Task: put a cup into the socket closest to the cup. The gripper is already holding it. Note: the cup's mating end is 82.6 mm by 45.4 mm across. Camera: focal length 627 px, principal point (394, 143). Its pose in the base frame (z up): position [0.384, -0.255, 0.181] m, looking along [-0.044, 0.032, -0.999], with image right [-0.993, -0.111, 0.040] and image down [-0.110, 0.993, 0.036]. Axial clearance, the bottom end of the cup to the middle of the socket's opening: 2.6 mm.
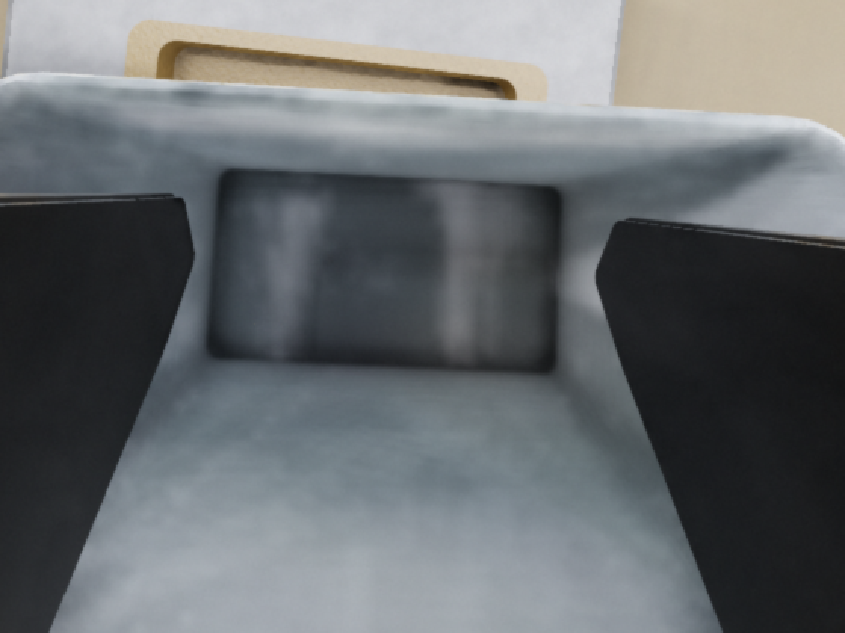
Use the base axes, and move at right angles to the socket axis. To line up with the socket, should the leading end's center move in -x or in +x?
+x
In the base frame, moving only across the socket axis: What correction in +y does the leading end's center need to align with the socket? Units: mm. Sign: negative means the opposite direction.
-24.2
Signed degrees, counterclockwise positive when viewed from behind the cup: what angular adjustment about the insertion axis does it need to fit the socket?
-3
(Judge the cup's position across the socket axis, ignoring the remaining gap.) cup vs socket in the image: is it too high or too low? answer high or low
low
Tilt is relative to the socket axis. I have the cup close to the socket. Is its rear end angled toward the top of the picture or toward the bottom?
Top
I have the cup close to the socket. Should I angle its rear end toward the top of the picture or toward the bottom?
Bottom
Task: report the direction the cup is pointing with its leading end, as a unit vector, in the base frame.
[-0.02, 0.11, -0.99]
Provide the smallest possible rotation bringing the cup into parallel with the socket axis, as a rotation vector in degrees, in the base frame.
[-6, -1, 0]
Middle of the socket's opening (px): (330, 160)
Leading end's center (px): (386, 269)
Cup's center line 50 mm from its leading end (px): (393, 309)
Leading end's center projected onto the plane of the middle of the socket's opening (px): (386, 267)
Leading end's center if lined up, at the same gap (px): (329, 161)
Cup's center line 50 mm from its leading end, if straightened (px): (394, 344)
